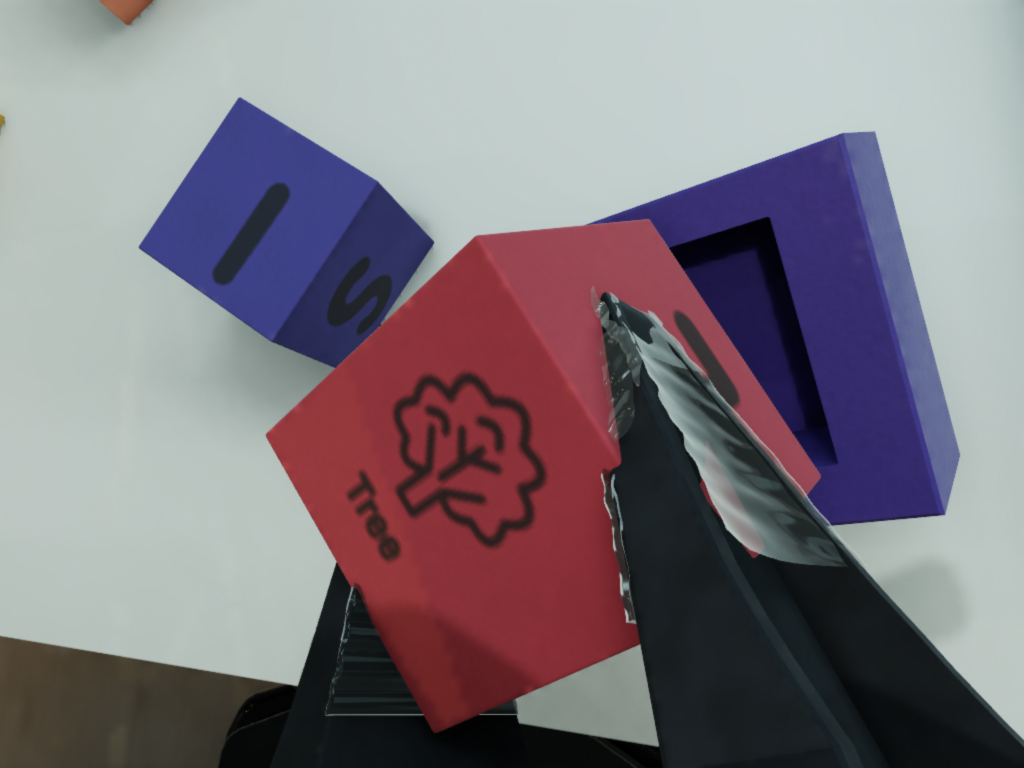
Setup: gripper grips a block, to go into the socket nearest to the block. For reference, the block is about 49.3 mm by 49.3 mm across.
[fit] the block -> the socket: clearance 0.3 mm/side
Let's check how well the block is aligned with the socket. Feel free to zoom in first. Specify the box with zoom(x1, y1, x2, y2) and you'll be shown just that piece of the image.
zoom(404, 0, 1024, 620)
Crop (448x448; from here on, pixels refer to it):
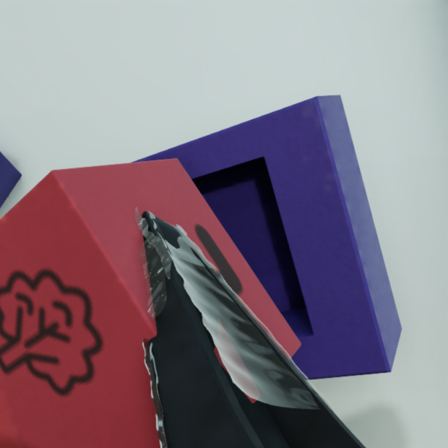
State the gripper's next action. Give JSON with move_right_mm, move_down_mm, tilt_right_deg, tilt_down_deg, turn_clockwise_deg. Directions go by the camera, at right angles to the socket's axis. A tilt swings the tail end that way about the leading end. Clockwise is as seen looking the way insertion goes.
{"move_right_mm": -0.6, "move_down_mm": -0.5, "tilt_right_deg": 1, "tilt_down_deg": 3, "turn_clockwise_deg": 19}
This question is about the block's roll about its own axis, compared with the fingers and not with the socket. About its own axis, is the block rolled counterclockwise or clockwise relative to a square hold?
counterclockwise
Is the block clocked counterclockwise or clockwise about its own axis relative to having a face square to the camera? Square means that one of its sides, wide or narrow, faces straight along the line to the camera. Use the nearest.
counterclockwise
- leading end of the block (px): [156, 302]
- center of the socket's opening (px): [203, 266]
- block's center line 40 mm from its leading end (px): [64, 352]
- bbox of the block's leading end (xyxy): [40, 157, 302, 427]
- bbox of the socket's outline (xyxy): [106, 156, 314, 357]
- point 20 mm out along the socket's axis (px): [176, 284]
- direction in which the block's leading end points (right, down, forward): [0.54, -0.20, 0.82]
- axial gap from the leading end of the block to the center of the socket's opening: 33.9 mm
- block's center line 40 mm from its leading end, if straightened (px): [67, 363]
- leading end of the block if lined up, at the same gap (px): [154, 299]
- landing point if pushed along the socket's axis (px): [204, 268]
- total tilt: 3 degrees
